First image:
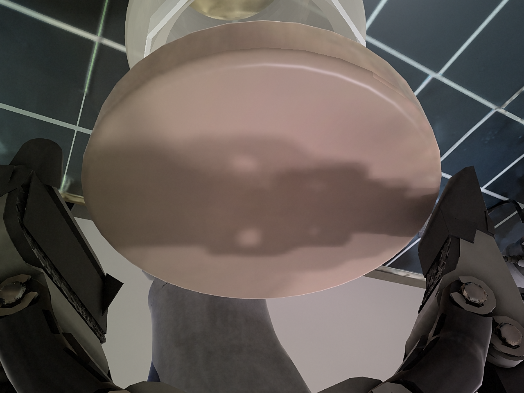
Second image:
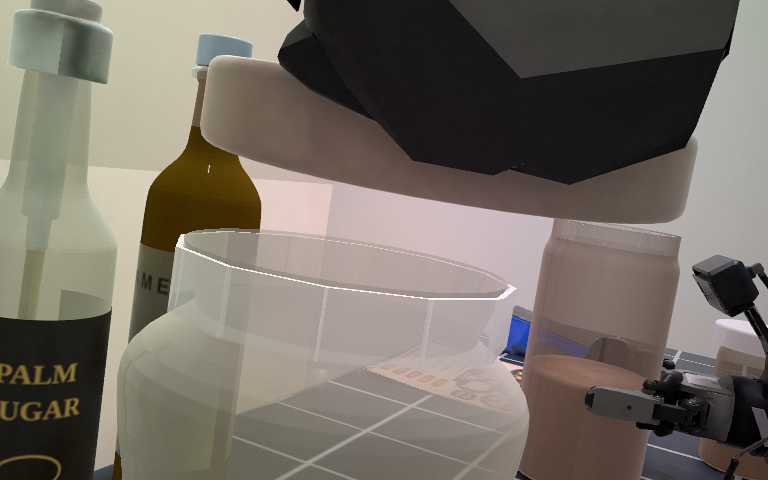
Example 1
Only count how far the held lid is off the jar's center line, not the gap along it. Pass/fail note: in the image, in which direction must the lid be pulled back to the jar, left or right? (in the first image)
Right
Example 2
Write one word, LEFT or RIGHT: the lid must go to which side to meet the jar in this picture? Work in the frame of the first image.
RIGHT
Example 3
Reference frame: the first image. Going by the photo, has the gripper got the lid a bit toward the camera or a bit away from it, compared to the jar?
A bit away from the camera, 17.1 mm.
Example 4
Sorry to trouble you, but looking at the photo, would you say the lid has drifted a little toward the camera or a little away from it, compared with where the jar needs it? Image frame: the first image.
away
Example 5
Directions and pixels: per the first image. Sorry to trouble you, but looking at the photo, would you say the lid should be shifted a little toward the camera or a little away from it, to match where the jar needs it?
toward
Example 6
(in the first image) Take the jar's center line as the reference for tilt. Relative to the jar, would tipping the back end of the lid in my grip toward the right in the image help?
Yes
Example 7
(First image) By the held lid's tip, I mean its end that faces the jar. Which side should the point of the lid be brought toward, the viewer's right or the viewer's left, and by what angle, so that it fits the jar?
The viewer's left, 5°
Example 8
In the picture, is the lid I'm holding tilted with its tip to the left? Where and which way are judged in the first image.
No
